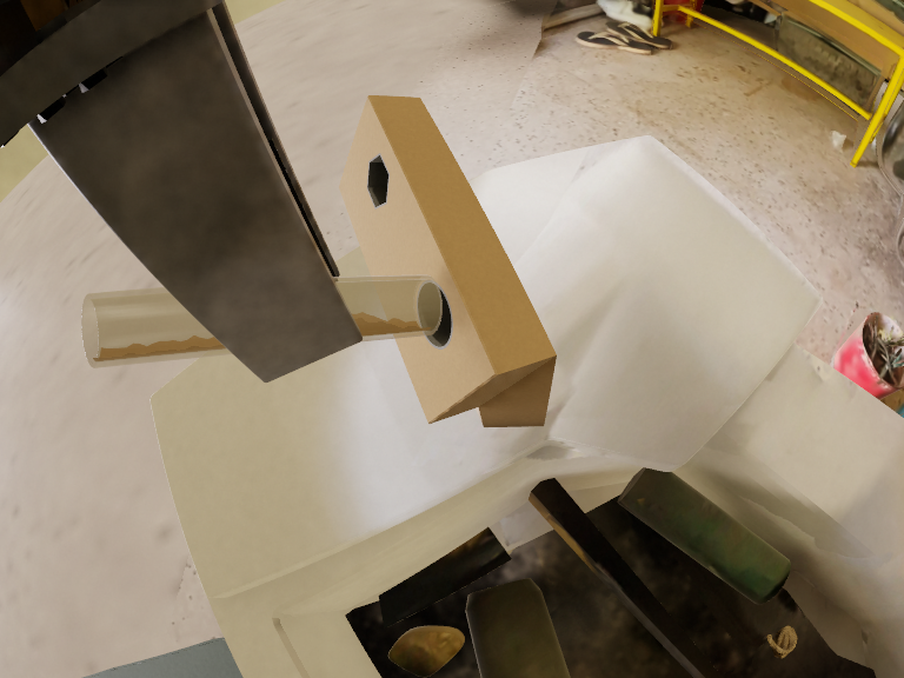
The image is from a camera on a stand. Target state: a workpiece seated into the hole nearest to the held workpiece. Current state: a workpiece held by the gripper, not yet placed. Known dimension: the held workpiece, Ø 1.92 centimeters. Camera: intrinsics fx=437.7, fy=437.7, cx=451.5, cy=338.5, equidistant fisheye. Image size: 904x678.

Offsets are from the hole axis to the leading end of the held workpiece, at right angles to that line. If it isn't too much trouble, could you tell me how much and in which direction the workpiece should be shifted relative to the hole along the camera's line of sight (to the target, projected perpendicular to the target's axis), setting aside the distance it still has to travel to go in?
8.9 mm away from the camera
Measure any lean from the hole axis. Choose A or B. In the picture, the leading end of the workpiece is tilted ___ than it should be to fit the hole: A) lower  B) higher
A
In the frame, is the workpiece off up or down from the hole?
up
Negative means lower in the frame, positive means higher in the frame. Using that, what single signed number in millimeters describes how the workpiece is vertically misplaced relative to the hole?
+3.6 mm
